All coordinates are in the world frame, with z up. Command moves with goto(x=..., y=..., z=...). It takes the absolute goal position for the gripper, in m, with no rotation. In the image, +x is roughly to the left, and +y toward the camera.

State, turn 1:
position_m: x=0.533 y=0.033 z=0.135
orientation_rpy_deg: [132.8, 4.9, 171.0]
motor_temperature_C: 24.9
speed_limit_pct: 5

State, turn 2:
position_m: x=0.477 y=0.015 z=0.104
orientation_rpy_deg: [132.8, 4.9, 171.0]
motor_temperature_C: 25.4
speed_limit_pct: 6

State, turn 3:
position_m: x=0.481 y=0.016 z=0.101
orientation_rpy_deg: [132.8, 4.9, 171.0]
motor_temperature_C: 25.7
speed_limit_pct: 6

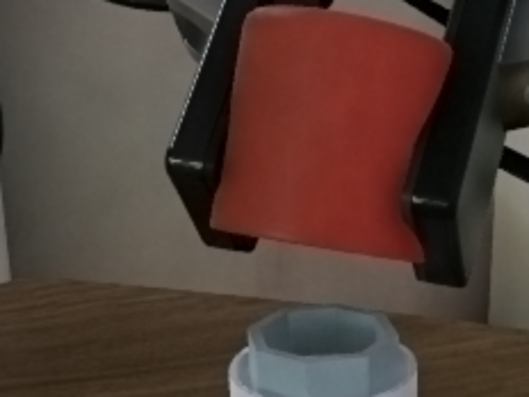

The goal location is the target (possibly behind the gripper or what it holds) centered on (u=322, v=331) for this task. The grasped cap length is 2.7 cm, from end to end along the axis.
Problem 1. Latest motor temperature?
25.7 C
